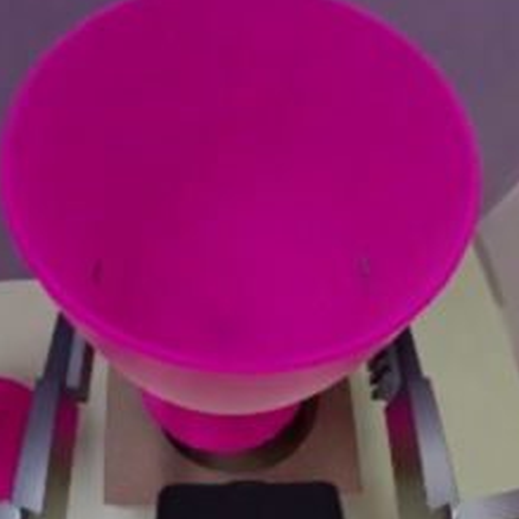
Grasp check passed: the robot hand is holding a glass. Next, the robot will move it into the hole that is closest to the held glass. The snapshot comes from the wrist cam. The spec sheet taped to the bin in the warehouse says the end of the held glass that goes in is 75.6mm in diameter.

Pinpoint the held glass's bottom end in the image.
[223, 368]
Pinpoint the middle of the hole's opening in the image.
[236, 392]
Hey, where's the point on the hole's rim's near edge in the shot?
[222, 472]
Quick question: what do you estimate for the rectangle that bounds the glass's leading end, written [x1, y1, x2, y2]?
[137, 290, 306, 452]
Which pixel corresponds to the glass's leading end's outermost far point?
[237, 291]
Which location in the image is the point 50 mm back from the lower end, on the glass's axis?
[226, 337]
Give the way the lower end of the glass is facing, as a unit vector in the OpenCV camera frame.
[-0.01, 0.55, 0.84]
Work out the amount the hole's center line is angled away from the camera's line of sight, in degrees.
15.2°
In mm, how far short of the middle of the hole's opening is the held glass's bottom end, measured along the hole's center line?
Hard to tell at this size: roughly 0 to 23 mm. A closer look would help.
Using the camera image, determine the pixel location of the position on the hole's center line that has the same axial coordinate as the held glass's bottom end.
[238, 385]
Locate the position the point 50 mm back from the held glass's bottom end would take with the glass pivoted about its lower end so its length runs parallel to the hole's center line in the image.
[228, 327]
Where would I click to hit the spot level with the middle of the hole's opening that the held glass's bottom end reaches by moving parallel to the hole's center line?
[222, 375]
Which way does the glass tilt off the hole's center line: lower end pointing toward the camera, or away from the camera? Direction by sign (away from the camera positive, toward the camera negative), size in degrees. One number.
4.3
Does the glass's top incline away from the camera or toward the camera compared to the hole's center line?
toward
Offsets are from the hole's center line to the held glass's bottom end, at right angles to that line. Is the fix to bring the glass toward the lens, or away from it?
Toward the lens, 6.6 mm.
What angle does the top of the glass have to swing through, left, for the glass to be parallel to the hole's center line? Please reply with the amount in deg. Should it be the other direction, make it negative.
-0.2
